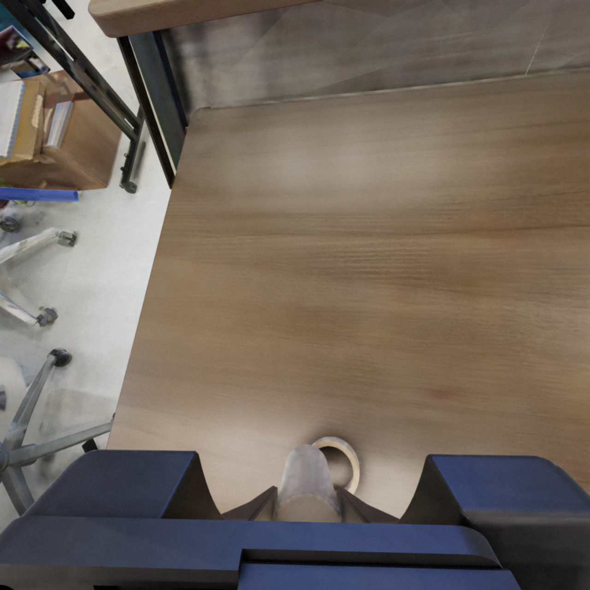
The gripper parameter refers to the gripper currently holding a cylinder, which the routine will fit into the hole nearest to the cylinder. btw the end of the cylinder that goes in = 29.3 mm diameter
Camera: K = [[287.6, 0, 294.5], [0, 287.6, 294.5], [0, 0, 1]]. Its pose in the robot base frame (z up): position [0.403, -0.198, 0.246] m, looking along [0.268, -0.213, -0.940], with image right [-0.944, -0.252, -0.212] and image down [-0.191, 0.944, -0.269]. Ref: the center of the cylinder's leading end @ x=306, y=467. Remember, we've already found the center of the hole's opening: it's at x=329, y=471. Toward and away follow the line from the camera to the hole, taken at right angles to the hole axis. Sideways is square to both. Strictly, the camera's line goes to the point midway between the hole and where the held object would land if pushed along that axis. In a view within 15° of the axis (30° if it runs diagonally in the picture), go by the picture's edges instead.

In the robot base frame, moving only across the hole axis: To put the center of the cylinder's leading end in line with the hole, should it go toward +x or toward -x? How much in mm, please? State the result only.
16 mm -x
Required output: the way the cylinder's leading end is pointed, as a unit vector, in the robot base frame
[0.18, 0.04, -0.98]
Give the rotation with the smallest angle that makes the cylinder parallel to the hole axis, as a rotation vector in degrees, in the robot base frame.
[-2, 10, 0]
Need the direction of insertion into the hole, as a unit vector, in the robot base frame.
[0.00, 0.00, -1.00]
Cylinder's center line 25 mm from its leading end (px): x=306, y=480
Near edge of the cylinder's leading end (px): x=315, y=446
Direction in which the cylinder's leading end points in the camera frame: [0.03, 0.27, 0.96]
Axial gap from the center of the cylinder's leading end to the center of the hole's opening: 10 mm
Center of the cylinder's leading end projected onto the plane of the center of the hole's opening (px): x=308, y=463
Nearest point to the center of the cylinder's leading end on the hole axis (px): x=328, y=476
